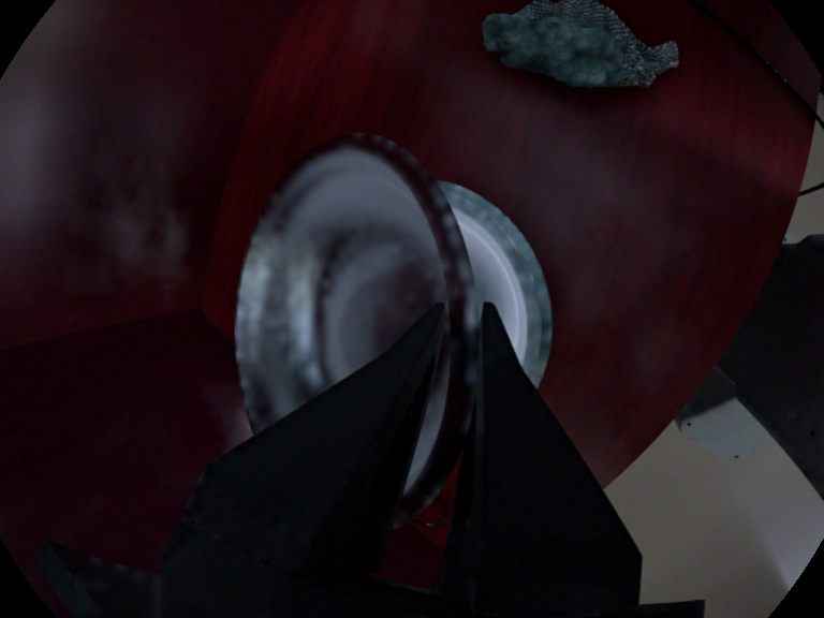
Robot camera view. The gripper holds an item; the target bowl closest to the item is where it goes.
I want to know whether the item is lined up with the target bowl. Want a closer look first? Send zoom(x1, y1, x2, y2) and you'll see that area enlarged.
zoom(210, 100, 690, 580)
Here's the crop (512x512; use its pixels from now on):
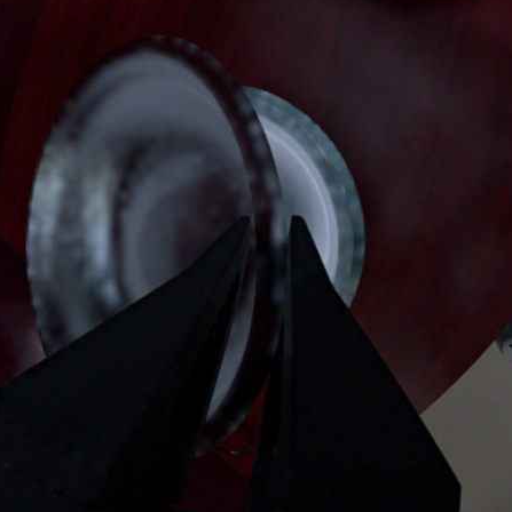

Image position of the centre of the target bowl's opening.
(199, 240)

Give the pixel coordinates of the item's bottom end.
(175, 249)

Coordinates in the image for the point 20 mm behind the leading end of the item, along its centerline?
(142, 249)

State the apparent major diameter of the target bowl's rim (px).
262

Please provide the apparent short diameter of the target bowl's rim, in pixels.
230

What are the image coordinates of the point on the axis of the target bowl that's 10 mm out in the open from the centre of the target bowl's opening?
(191, 243)

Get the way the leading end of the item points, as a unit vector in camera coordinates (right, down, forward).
[0.66, 0.03, 0.75]

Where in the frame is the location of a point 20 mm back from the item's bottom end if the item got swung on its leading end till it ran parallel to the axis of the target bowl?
(151, 258)

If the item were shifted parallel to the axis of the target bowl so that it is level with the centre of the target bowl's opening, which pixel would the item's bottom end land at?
(210, 235)

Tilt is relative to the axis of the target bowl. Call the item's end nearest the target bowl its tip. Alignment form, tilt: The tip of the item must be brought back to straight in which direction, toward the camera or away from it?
The tip must be brought back 10° away from the camera.

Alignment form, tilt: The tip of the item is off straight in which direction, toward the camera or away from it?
The tip is off straight by 10° toward the camera.

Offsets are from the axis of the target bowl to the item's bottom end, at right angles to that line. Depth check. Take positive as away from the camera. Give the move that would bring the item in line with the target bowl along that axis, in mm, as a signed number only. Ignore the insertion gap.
+8

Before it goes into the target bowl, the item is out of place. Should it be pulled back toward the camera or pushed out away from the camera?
Pushed out

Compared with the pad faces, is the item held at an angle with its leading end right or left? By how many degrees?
30 degrees right

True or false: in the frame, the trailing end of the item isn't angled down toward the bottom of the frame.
True
